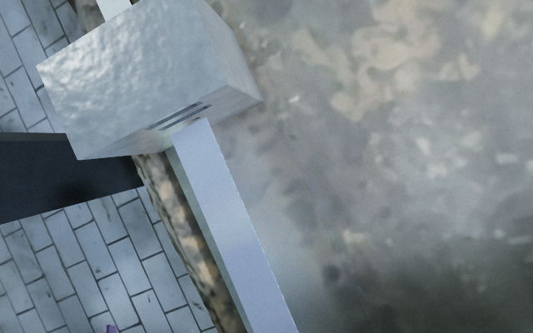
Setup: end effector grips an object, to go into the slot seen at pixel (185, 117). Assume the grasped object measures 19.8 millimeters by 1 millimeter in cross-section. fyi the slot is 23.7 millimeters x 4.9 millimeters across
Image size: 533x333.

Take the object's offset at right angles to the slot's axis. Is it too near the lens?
Yes
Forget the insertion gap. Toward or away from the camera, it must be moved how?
Away from the camera
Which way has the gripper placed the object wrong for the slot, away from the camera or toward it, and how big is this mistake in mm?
Toward the camera, 6.8 mm.
